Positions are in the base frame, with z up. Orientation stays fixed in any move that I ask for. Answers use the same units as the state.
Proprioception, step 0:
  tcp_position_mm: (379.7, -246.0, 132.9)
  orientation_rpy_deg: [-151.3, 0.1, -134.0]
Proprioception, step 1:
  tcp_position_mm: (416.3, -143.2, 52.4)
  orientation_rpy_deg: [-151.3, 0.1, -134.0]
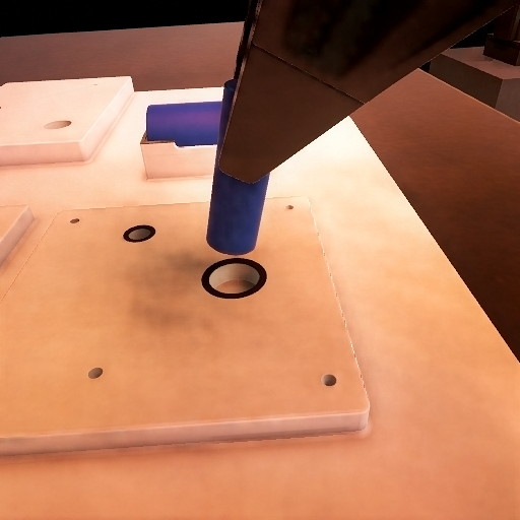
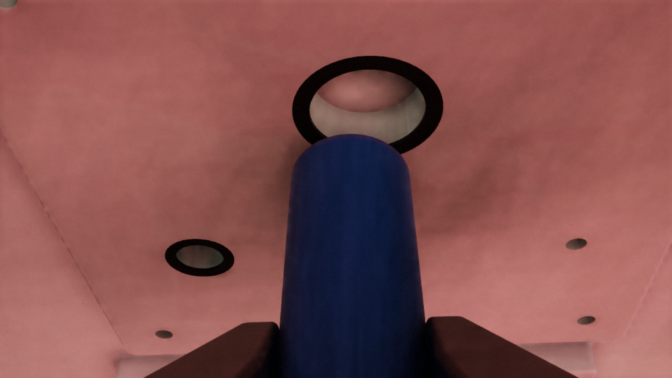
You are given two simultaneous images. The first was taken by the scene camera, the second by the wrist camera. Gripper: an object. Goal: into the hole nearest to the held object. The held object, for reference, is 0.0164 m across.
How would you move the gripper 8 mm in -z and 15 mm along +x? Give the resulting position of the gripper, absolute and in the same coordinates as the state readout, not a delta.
(431.3, -143.2, 44.4)
